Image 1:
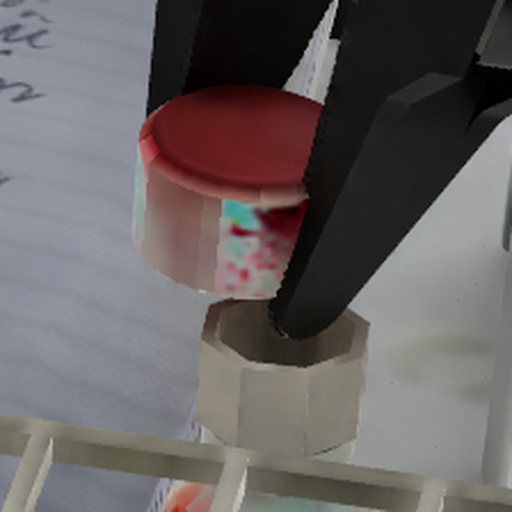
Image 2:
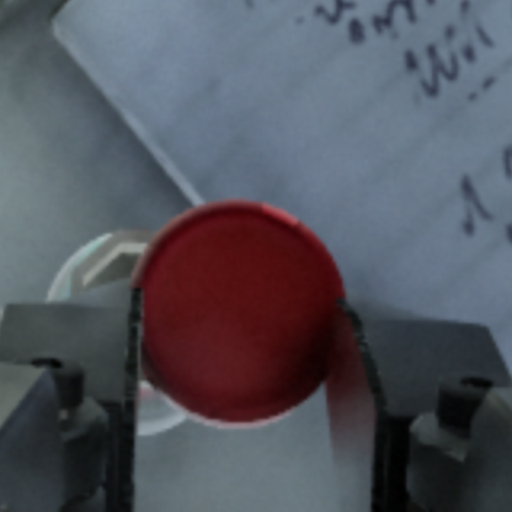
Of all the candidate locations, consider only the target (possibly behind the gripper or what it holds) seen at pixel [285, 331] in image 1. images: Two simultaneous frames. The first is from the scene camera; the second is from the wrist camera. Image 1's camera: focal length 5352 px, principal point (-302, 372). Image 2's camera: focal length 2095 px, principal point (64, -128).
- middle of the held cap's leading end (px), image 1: (241, 243)
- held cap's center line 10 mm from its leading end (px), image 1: (249, 160)
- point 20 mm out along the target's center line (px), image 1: (297, 160)
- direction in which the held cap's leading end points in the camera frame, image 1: [-0.03, 0.84, 0.54]
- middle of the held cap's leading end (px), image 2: (233, 321)
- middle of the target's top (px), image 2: (143, 304)
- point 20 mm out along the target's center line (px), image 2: (148, 284)
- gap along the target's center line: 5.1 mm
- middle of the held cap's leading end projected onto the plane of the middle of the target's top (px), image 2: (230, 325)
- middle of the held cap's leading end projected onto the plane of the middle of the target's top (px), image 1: (238, 286)
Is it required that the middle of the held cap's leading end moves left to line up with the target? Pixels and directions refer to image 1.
no
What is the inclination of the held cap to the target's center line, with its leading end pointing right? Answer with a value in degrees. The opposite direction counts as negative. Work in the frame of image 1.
-1
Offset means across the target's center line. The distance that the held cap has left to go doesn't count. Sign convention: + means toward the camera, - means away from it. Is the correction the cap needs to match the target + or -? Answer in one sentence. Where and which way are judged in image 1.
The correction is +.
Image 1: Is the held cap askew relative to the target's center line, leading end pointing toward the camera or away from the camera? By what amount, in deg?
2° away
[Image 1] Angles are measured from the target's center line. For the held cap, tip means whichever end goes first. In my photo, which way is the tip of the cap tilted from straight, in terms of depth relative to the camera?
Away from the camera
